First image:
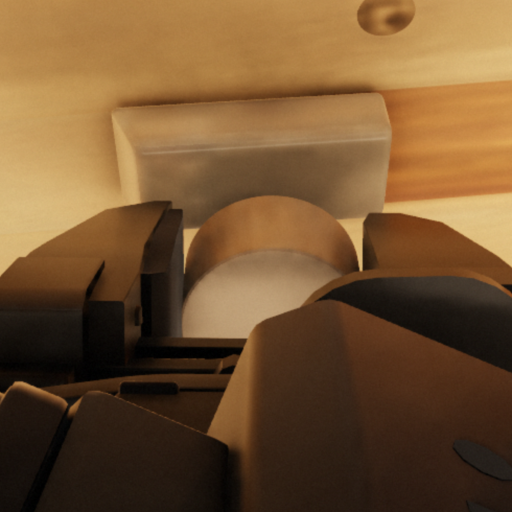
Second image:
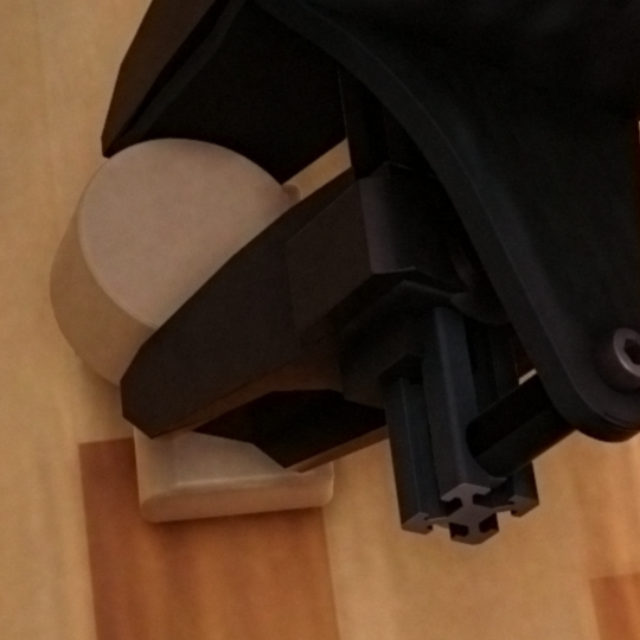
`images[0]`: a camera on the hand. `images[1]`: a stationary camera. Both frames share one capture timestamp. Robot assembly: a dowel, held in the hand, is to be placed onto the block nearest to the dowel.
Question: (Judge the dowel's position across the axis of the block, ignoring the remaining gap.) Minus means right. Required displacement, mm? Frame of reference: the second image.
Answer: -7.3 mm

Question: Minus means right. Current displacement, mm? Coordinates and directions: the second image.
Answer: 7.3 mm

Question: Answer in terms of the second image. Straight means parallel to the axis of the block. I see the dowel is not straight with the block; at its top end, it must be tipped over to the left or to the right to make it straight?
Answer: It must be tipped to the left.

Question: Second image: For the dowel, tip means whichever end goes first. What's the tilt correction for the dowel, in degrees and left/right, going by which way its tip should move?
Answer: 18° right

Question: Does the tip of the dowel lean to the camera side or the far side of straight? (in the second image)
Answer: It leans to the camera side, by 5°.
